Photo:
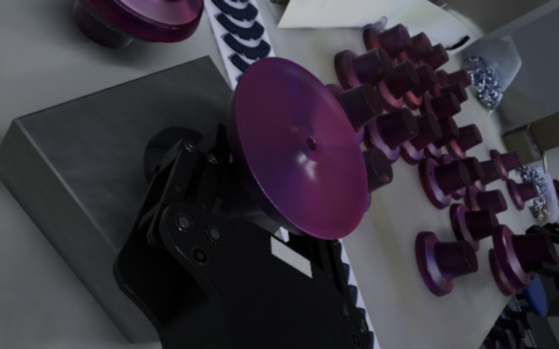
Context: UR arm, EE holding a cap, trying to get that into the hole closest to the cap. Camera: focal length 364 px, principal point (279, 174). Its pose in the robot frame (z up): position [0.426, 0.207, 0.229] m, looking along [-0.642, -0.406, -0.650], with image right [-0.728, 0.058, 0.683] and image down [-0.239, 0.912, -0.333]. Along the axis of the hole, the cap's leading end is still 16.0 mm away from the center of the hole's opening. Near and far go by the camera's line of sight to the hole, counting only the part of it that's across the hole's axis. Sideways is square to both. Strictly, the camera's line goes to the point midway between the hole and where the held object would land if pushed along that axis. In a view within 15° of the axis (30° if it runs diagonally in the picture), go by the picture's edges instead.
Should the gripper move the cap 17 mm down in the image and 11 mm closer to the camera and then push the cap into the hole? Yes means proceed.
No. That move goes the wrong way. Move the cap 17 mm up in the image and 11 mm closer to the camera. Then slide it straight in.
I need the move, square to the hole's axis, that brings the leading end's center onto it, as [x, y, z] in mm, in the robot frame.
[19.4, -5.8, 0.0]
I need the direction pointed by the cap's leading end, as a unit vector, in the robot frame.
[0.02, 0.00, -1.00]
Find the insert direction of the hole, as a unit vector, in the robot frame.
[0.00, 0.00, -1.00]
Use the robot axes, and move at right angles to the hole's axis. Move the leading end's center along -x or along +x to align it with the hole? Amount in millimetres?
19 mm +x
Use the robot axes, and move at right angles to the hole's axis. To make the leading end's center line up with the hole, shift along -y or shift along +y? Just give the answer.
-y
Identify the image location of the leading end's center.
(241, 179)
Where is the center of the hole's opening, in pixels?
(189, 170)
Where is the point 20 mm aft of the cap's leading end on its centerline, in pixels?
(268, 165)
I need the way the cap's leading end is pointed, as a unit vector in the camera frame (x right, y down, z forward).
[-0.70, 0.33, 0.64]
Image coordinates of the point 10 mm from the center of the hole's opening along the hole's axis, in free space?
(200, 163)
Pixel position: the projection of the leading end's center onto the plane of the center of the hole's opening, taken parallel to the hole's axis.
(222, 189)
